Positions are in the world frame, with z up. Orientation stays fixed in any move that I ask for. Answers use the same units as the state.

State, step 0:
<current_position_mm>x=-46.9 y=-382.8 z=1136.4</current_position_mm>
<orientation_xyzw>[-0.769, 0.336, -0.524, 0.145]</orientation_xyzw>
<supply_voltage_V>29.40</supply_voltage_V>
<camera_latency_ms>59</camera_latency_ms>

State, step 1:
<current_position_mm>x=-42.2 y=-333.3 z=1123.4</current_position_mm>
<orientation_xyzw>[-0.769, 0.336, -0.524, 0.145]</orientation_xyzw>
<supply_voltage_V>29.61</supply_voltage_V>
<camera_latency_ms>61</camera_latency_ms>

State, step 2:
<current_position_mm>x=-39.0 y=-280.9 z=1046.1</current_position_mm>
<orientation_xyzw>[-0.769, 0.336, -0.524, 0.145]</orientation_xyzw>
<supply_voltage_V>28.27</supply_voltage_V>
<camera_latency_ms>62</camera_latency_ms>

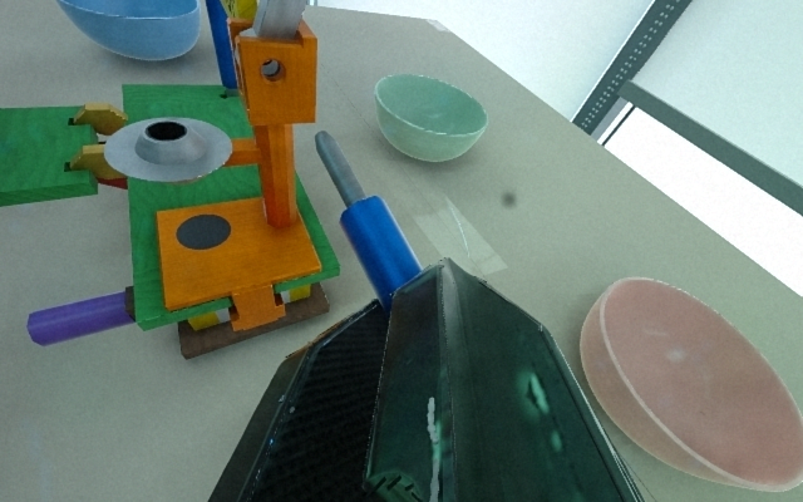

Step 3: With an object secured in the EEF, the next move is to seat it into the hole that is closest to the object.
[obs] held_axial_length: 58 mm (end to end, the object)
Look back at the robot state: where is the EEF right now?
x=-39.0 y=-280.9 z=1046.1
